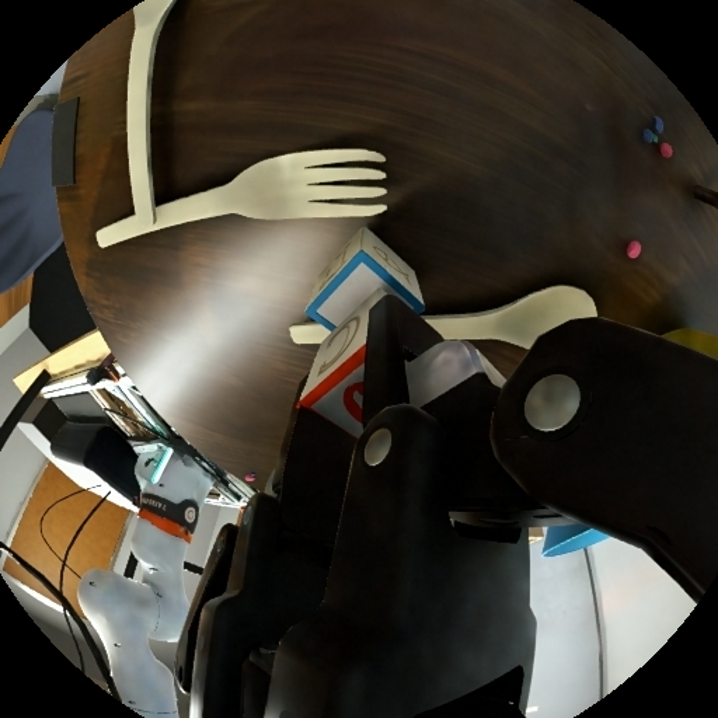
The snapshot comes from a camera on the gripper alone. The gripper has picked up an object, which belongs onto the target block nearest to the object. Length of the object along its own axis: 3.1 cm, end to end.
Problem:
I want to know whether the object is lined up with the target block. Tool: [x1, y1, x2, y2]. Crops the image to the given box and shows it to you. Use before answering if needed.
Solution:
[210, 230, 490, 510]
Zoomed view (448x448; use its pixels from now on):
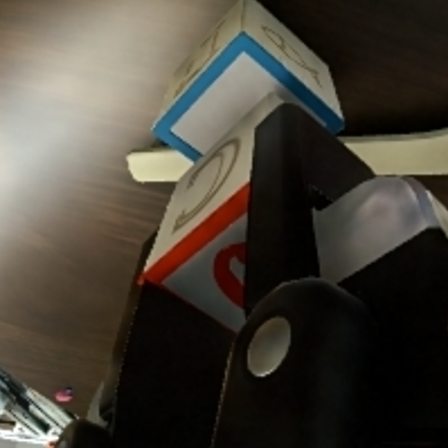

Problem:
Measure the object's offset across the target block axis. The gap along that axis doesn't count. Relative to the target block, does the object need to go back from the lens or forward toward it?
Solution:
Forward toward the lens, 10 mm.

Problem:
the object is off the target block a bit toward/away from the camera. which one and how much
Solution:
away, 10 mm

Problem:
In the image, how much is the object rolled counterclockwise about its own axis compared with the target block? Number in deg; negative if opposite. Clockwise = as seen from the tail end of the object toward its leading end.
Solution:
0

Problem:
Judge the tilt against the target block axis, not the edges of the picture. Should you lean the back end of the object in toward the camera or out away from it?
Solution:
away

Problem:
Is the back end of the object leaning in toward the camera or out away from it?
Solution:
toward
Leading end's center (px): [275, 182]
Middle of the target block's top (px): [247, 128]
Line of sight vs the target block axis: 31°
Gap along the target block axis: 0.003 m
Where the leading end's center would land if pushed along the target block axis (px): [275, 172]
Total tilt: 5°
